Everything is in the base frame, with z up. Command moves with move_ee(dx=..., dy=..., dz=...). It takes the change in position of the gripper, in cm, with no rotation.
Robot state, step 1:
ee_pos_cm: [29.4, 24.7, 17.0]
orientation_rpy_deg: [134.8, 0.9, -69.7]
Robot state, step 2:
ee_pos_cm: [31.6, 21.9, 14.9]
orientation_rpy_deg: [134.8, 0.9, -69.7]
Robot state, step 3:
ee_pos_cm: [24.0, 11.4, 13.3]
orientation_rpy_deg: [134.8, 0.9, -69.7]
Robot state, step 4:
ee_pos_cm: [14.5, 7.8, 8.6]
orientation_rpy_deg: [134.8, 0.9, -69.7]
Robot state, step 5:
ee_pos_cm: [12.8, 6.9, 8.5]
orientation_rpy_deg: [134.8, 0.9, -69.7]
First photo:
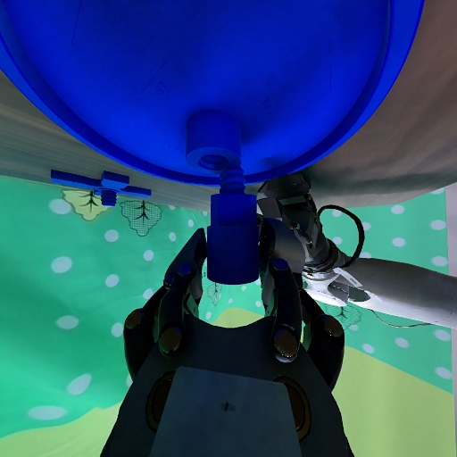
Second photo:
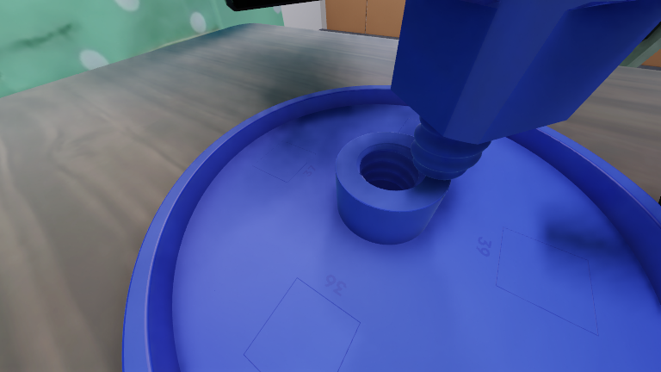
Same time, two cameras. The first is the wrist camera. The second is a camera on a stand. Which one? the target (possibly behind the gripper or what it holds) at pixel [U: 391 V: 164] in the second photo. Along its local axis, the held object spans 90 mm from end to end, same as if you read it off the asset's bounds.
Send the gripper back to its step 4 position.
move_ee(dx=1.7, dy=0.9, dz=0.1)
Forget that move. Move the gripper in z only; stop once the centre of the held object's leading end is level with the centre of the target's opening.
move_ee(dx=0.0, dy=0.0, dz=-0.1)
